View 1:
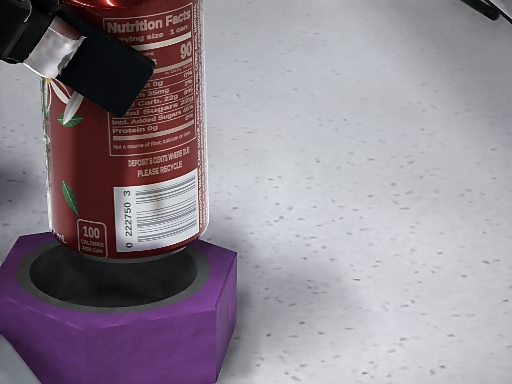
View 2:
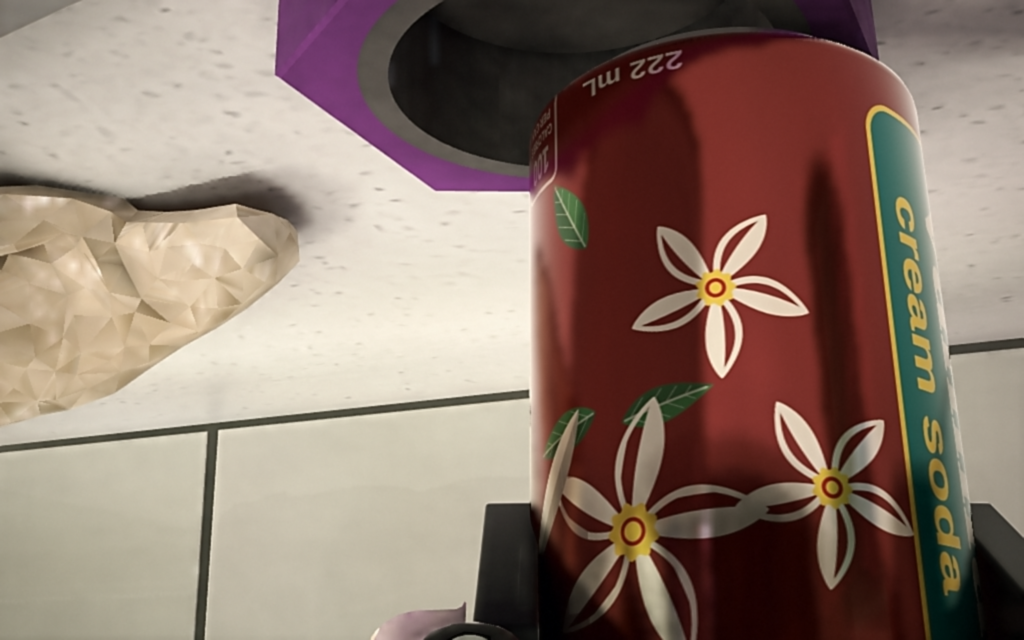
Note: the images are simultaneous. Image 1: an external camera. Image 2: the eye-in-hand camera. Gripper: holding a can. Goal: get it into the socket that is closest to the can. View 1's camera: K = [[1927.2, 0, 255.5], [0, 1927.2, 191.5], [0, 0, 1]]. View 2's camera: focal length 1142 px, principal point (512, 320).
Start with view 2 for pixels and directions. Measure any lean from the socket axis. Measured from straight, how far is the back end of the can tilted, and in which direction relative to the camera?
2°, toward the camera
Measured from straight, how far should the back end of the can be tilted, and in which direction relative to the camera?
2°, away from the camera
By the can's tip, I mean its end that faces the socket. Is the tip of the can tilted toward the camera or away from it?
away
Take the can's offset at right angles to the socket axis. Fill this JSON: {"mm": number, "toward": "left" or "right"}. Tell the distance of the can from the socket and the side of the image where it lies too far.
{"mm": 19.8, "toward": "right"}
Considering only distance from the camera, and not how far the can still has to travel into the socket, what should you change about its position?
Move it closer to the camera
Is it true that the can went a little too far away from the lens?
Yes
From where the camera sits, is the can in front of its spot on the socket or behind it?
behind
